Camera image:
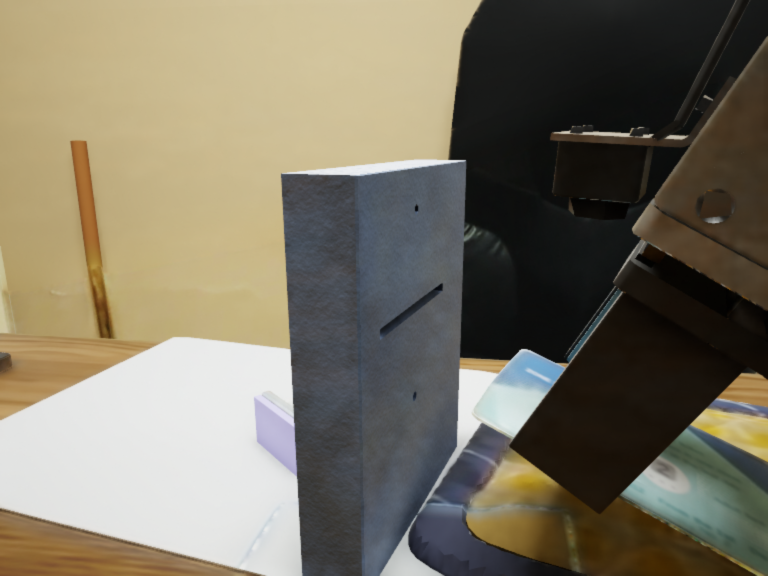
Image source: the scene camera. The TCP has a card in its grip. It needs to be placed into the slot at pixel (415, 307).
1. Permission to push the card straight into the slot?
No. Tilt the card's tail end 18 degrees up in the image and 2 degrees closer to the camera, pivoting on its leading end. Move the card 21 mm up in the image and 8 mm closer to the camera. Then slide it straight in.
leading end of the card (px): (496, 375)
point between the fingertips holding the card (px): (581, 417)
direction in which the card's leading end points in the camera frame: [-0.84, -0.41, 0.36]
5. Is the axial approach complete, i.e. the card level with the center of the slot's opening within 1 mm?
no
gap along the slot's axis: 32 mm
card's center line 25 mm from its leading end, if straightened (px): (568, 387)
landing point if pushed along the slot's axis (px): (415, 362)
